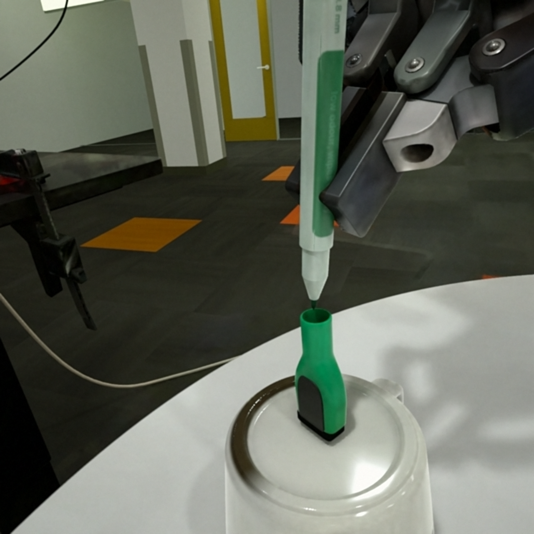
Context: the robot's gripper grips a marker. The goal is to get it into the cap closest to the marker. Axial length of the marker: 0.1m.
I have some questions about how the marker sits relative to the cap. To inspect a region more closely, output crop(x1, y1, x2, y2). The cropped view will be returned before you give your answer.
crop(260, 240, 360, 340)
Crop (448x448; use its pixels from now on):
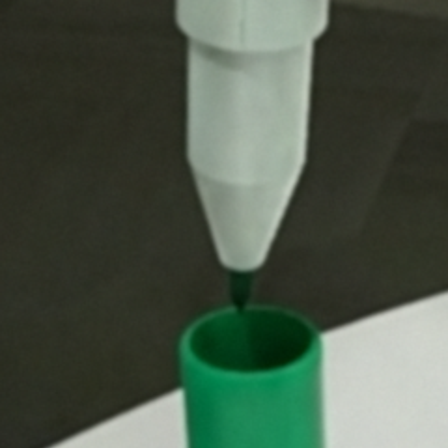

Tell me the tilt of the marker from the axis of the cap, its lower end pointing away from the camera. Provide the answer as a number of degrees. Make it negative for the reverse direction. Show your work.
If it were straight, the marker would be seen about 60° from end-on
It's seen about 55° from end-on
Its top leans 60 - 55 = 5° nearer to the camera, so its lower end points further from the camera
=> 5

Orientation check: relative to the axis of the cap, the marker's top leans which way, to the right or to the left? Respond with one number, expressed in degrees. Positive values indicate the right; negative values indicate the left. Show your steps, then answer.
Lower end at [239, 315]
20 mm back along its center line: [248, 82]
If it were straight, that would be at [226, 71]
The difference has a component of 21.8 px to the right
At about 14.19 px/mm, that's 21.8 / 14.19 = 1.5 mm
Its top leans asin(1.5 / 20) = 4° that way, so its lower end points to the left
=> 4

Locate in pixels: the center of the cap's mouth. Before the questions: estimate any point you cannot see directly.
[250, 340]

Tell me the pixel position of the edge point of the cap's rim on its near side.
[252, 373]

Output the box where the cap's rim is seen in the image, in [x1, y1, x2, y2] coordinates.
[189, 309, 312, 372]

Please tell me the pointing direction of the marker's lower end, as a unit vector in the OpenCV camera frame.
[0.02, 0.87, 0.49]

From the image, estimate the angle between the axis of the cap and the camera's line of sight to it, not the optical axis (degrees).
59

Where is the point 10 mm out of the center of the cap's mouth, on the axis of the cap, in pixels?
[244, 222]

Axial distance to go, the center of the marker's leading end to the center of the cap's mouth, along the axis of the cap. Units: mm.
1.9 mm

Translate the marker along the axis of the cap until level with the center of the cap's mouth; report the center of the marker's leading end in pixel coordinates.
[240, 336]
